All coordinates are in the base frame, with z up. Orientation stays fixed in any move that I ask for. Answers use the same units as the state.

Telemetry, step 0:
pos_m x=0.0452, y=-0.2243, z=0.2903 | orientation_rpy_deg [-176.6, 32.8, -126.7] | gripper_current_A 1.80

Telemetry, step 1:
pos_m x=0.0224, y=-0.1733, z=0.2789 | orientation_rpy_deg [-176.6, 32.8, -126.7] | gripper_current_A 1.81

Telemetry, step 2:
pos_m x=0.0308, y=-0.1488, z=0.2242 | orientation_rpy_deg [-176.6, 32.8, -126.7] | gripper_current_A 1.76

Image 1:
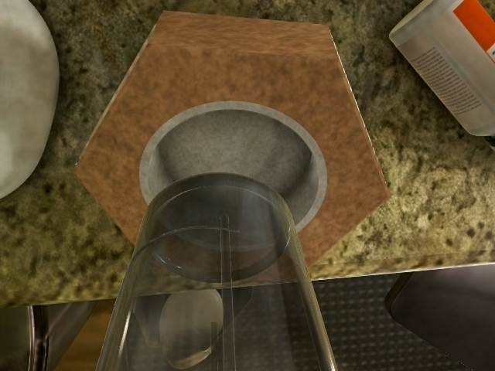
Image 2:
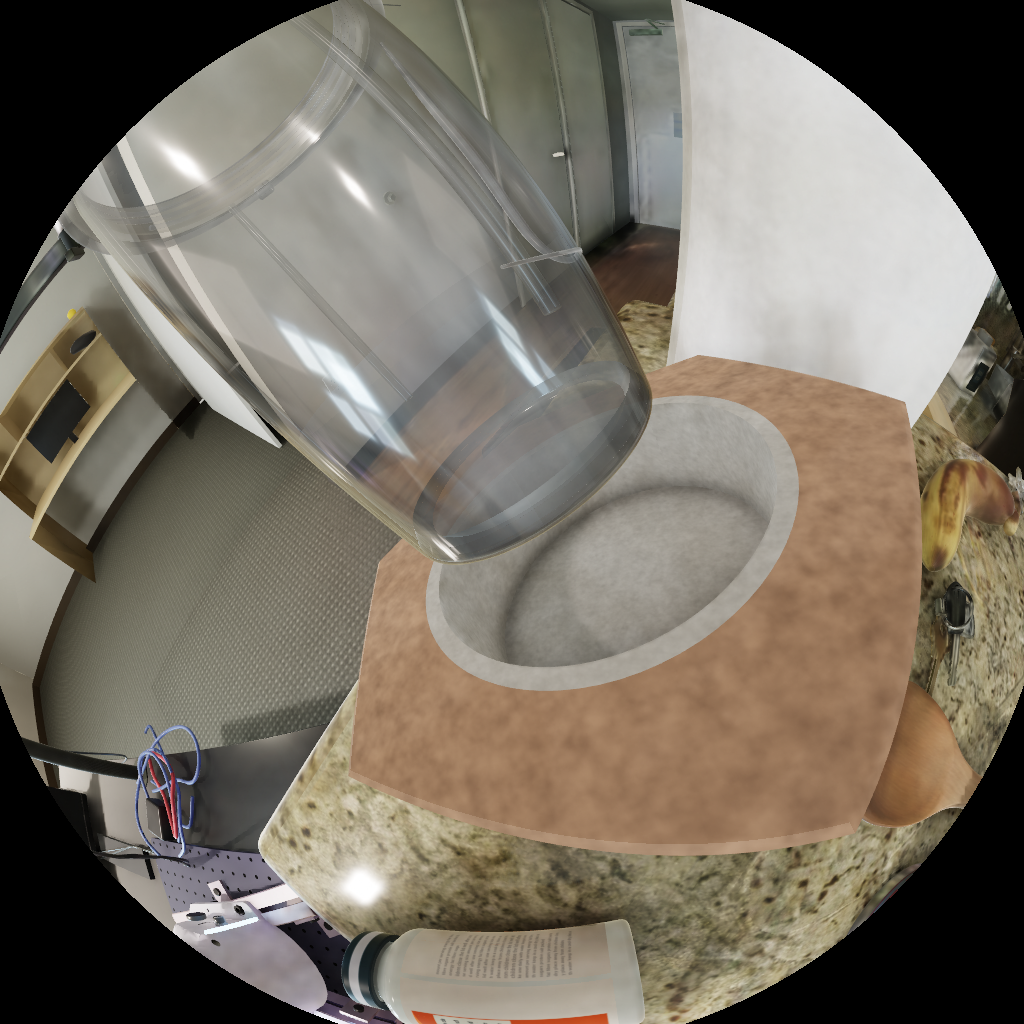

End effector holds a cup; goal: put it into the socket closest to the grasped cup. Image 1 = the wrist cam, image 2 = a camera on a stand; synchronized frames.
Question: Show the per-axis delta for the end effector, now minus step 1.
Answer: x=0.0084, y=0.0245, z=-0.0547
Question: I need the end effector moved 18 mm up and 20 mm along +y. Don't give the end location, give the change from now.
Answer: x=0.0000, y=0.0200, z=0.0180
